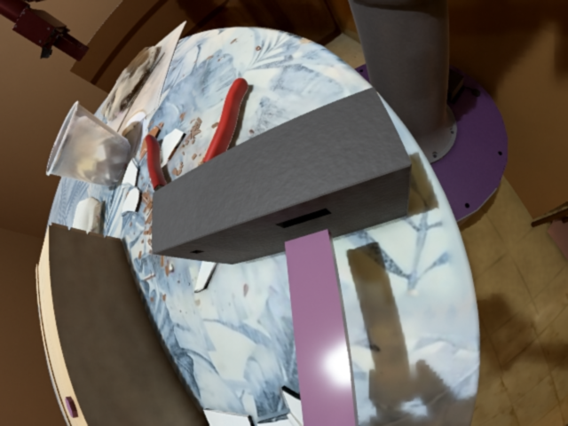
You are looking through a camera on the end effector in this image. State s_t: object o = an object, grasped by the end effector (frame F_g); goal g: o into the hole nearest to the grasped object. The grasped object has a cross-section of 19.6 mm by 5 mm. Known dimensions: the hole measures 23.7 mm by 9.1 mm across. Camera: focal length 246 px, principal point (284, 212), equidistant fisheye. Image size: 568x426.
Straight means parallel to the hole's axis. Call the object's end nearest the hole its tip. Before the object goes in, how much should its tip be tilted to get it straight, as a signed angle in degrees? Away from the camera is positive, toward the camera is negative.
-10.4°

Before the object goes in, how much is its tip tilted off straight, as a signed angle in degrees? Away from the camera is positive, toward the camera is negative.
+10.4°

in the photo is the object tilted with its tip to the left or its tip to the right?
right
